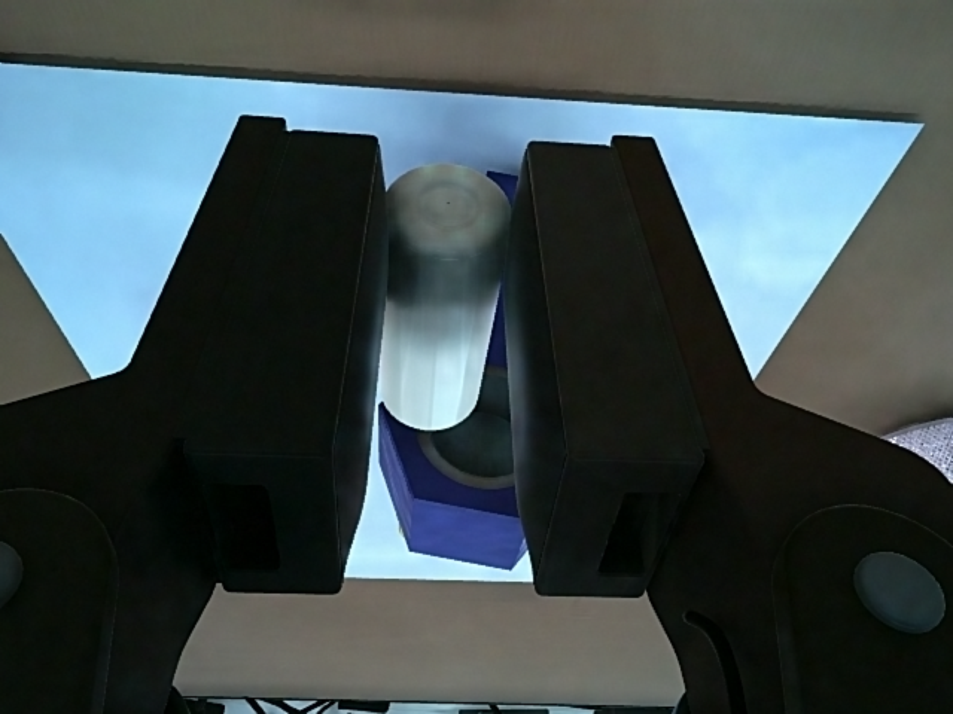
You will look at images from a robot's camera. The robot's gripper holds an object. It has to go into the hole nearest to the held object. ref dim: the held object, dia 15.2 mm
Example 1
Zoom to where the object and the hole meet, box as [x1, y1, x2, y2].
[200, 120, 740, 660]
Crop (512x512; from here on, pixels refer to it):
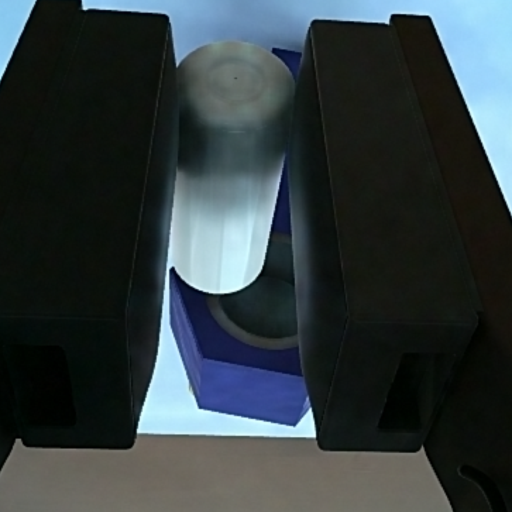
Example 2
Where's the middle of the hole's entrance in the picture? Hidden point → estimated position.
(272, 287)
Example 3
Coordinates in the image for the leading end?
(218, 254)
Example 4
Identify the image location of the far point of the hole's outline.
(278, 240)
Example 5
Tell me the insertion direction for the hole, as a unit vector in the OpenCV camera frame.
[-0.10, 0.58, 0.81]
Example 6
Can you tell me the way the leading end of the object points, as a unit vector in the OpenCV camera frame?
[-0.10, 0.57, 0.82]
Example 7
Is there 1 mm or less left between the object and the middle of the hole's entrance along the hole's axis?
no
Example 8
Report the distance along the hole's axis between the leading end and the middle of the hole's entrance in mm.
15 mm
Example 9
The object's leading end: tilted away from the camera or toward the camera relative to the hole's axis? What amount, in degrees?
away, 1°
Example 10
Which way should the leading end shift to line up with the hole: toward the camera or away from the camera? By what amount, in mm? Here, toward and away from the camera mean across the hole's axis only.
away, 4 mm
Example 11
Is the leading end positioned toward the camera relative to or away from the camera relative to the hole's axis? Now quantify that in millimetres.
toward, 4 mm
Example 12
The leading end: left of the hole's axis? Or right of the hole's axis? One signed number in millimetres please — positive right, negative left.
-10
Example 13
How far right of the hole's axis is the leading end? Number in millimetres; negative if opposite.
-10
